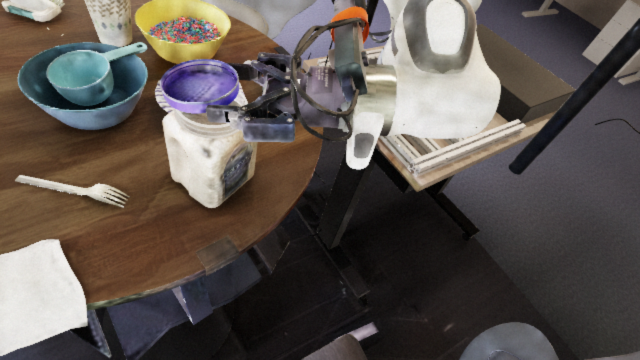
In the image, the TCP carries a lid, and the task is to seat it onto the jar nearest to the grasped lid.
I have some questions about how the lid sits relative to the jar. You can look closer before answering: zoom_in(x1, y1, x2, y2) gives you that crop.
zoom_in(120, 10, 290, 180)
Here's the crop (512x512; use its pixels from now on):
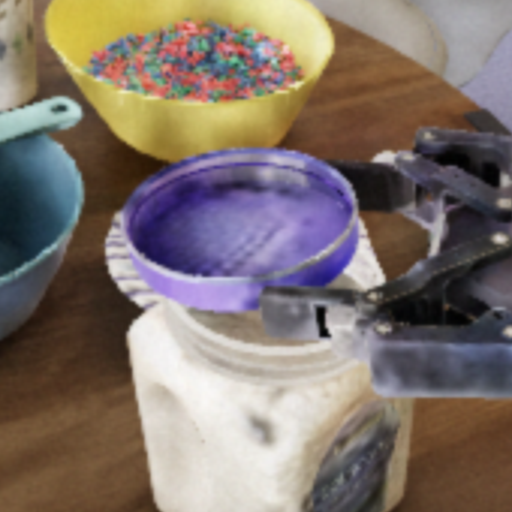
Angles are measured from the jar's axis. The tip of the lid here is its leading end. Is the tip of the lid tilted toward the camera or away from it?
toward
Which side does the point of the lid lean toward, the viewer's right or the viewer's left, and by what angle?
The viewer's right, 8°
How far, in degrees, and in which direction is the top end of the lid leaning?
8° to the left
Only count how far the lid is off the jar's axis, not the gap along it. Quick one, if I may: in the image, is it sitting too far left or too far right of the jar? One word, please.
left
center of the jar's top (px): (277, 277)
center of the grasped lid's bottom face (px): (247, 243)
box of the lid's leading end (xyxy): [132, 181, 359, 312]
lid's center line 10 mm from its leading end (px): (243, 222)
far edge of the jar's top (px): (274, 211)
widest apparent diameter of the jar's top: 222 px
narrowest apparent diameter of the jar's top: 137 px
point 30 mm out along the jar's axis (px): (276, 218)
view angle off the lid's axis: 55°
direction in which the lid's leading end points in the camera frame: [-0.06, 0.65, 0.76]
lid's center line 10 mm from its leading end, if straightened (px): (247, 223)
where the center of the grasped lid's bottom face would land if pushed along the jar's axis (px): (248, 270)
